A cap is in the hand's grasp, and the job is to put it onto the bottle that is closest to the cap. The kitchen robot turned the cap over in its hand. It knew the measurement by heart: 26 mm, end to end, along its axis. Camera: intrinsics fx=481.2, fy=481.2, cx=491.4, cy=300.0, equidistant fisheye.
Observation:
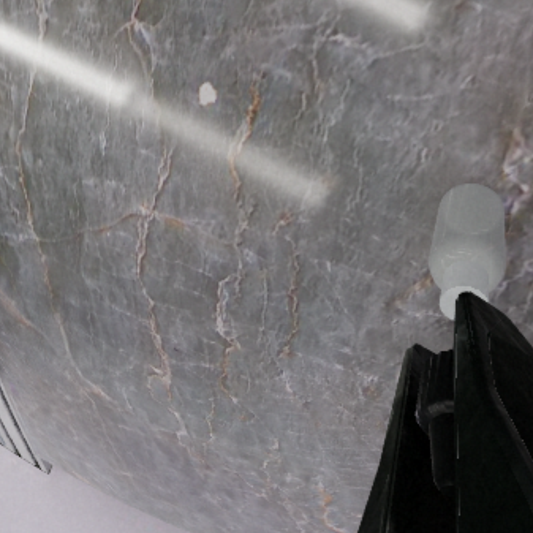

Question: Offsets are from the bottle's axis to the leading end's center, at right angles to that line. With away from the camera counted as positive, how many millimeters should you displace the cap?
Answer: 2.8 mm
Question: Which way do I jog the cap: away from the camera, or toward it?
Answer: away
